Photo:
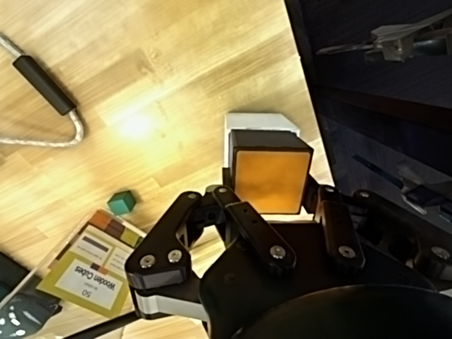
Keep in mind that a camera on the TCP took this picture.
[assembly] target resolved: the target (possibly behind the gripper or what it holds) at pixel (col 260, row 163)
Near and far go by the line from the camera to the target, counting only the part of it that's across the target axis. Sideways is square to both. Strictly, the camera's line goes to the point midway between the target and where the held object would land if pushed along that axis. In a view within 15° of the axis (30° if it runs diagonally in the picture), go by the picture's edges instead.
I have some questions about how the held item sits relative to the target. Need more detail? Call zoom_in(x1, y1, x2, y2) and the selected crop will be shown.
zoom_in(200, 70, 360, 230)
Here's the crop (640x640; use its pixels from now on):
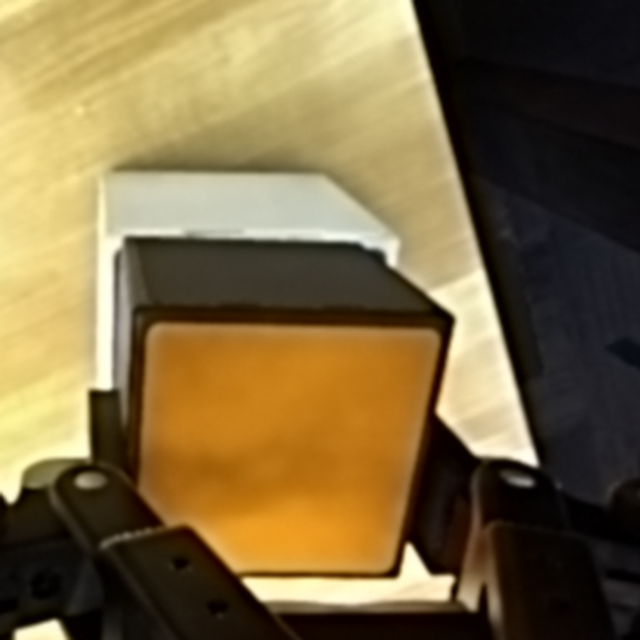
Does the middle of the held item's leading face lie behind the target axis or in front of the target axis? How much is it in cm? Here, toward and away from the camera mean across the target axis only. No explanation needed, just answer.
in front, 1.2 cm
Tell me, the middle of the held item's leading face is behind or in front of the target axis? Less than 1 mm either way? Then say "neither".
in front
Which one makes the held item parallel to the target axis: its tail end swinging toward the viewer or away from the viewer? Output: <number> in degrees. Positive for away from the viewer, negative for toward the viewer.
3
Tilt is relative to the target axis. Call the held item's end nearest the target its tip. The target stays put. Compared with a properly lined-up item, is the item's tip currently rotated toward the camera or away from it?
The tip is rotated 3° away from the camera.
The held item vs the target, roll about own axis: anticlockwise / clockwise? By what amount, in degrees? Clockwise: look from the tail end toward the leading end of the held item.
clockwise, 1 degree
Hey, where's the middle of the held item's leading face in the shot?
(230, 348)
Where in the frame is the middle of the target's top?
(239, 371)
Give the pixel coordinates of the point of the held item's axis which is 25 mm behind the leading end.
(249, 390)
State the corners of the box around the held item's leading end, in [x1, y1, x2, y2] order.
[113, 233, 360, 451]
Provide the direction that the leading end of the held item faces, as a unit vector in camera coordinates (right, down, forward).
[-0.01, -0.41, 0.91]
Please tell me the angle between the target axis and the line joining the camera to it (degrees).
27 degrees
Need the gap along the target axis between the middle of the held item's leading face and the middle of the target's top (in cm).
1.0 cm
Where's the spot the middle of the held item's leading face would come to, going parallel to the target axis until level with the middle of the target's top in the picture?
(224, 332)
